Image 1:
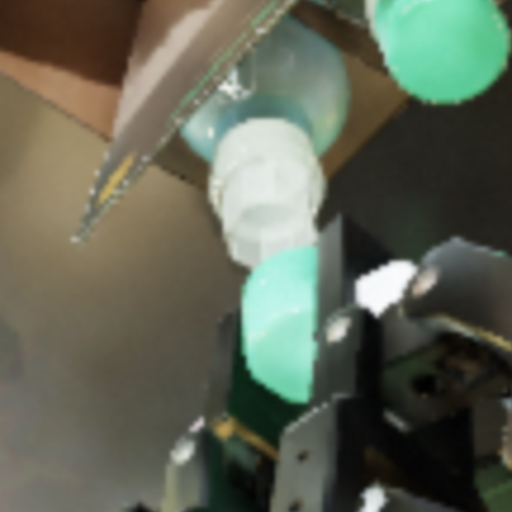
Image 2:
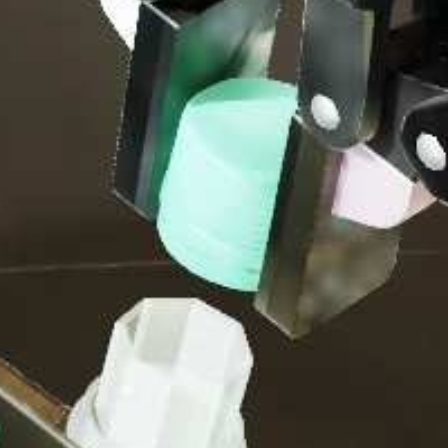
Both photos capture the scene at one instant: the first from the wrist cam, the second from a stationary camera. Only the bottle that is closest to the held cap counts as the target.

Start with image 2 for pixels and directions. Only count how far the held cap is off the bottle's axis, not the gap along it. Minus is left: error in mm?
4 mm

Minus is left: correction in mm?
-4 mm

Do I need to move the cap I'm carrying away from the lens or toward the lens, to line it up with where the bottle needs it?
I need to move it toward the lens.

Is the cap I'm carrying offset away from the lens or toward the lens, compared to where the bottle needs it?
It's offset away from the lens.

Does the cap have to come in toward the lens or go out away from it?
in
